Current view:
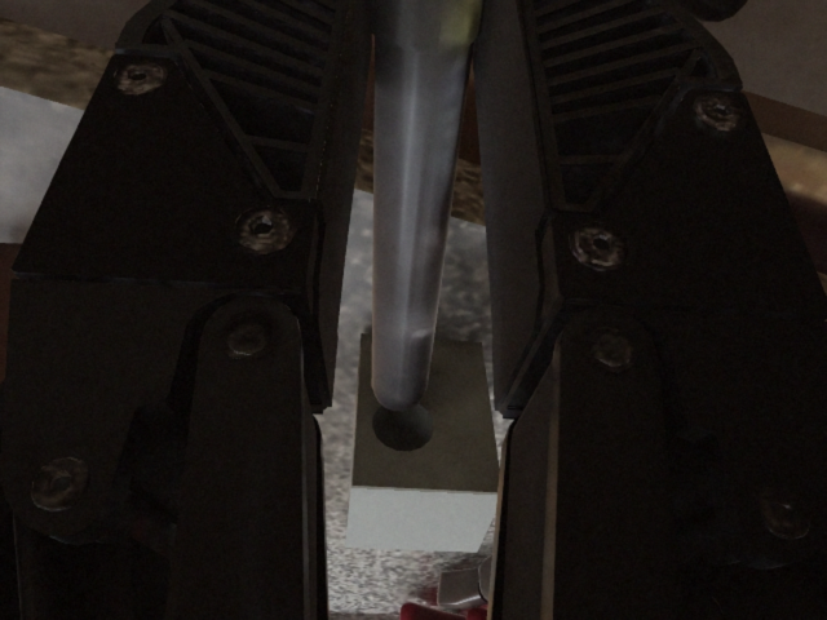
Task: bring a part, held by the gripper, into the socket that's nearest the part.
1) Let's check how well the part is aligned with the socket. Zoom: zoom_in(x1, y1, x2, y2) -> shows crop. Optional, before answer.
zoom_in(240, 200, 520, 480)
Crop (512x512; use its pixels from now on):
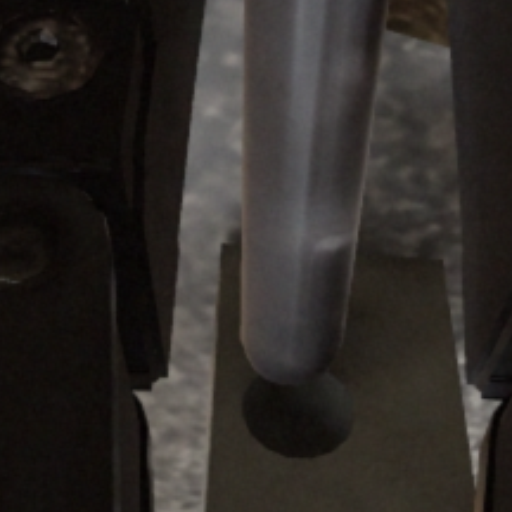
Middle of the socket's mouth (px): [298, 409]
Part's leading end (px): [291, 349]
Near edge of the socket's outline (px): [290, 458]
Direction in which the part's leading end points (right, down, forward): [-0.06, 0.71, 0.70]
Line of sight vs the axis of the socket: 36°
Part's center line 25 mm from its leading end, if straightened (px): [310, 239]
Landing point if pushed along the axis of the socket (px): [286, 375]
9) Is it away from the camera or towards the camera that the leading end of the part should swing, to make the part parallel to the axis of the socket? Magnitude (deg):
1° towards
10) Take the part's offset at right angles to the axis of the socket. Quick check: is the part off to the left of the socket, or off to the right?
It's off to the left.
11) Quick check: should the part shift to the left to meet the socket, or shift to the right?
It should shift to the right.
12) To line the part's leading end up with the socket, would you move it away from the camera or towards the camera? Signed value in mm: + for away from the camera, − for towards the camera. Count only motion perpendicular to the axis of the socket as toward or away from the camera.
-6
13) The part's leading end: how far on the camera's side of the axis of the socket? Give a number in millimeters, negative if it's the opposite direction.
-6
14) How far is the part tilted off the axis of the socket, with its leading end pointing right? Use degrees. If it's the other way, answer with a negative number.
4
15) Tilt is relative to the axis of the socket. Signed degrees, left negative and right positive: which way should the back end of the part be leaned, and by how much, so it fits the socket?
+4°
